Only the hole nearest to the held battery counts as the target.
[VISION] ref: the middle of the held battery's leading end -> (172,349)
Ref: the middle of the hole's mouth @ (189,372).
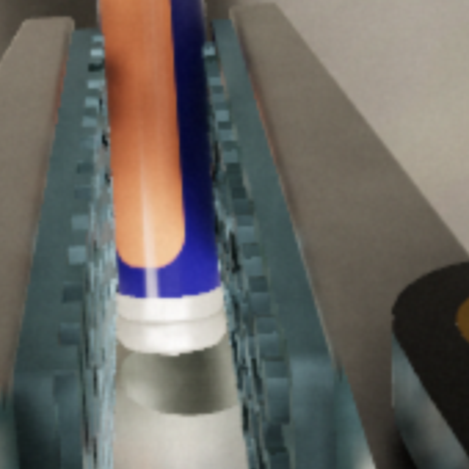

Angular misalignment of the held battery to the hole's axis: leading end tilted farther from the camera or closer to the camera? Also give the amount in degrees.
Closer, 15°
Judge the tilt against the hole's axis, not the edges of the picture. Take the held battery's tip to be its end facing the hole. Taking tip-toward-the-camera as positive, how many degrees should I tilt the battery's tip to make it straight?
-15 degrees
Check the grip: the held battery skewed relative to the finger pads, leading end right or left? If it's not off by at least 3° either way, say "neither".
neither
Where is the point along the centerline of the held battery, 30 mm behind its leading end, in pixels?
(152,31)
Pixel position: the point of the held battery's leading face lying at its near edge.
(172,365)
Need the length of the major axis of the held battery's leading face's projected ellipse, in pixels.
107 px
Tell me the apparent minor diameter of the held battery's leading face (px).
31 px
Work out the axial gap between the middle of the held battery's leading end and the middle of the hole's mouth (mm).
2.9 mm
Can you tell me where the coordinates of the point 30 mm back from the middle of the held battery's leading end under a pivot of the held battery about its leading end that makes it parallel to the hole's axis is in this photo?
(159,45)
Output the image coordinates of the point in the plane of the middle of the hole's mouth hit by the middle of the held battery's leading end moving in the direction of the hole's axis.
(173,377)
